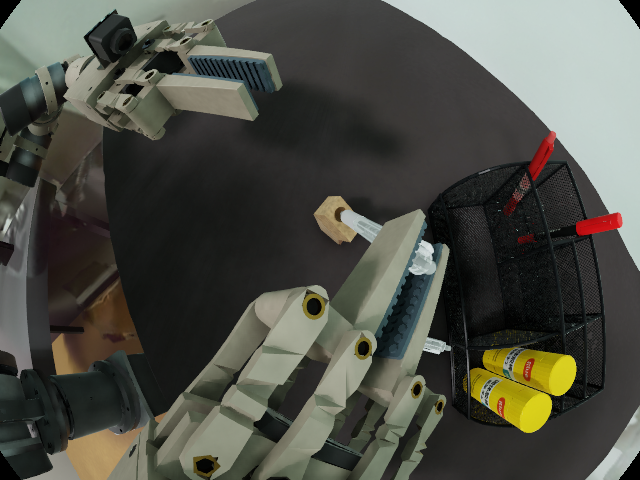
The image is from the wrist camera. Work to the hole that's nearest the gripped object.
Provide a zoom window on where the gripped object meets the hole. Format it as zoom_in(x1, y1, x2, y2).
zoom_in(280, 160, 380, 260)
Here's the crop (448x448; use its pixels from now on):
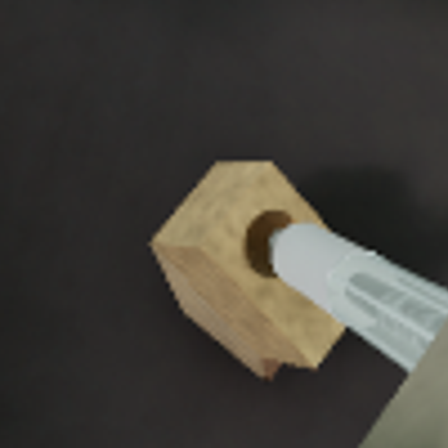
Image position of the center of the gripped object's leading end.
(280, 241)
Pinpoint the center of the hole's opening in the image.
(273, 244)
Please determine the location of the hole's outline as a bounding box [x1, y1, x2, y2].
[243, 209, 302, 279]
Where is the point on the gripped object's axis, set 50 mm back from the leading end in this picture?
(352, 284)
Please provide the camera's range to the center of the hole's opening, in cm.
23.2 cm
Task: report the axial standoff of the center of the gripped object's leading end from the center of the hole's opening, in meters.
0.0022 m
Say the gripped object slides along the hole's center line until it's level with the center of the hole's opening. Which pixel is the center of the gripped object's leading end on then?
(274, 240)
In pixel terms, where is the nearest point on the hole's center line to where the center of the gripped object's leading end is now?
(279, 245)
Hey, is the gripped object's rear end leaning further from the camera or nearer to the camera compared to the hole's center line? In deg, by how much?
nearer, 19.1°
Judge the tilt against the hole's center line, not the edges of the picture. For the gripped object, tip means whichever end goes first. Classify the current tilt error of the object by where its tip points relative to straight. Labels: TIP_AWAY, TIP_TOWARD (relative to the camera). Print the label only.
TIP_AWAY
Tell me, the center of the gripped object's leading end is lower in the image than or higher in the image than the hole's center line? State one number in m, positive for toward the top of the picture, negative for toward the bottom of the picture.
+0.0008
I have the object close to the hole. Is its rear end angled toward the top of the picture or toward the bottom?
Bottom
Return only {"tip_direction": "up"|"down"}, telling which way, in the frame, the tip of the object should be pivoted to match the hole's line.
{"tip_direction": "down"}
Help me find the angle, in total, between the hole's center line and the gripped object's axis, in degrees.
20.2°
